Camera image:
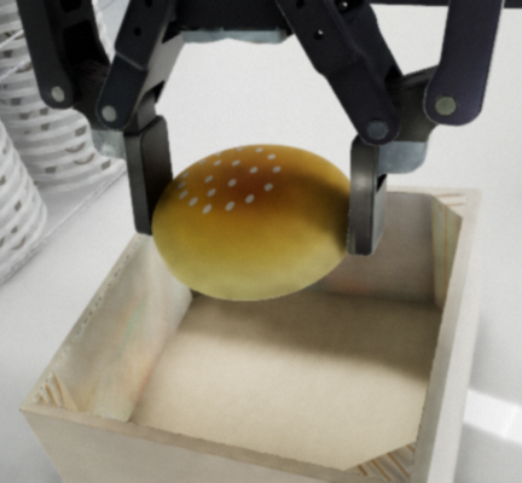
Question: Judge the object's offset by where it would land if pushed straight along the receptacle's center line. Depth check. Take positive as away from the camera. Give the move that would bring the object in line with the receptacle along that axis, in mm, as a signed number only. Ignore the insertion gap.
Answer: -5.1
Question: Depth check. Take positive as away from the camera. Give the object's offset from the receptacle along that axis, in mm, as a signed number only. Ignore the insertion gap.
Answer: +5.1
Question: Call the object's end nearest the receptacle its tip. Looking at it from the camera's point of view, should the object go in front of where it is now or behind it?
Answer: front
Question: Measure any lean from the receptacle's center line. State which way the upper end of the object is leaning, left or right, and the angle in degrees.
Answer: Right, 3 degrees
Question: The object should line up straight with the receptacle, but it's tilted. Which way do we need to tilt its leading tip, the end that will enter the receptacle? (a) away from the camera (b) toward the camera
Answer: b
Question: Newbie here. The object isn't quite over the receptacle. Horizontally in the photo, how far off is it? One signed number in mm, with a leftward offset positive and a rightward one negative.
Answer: -3.6 mm
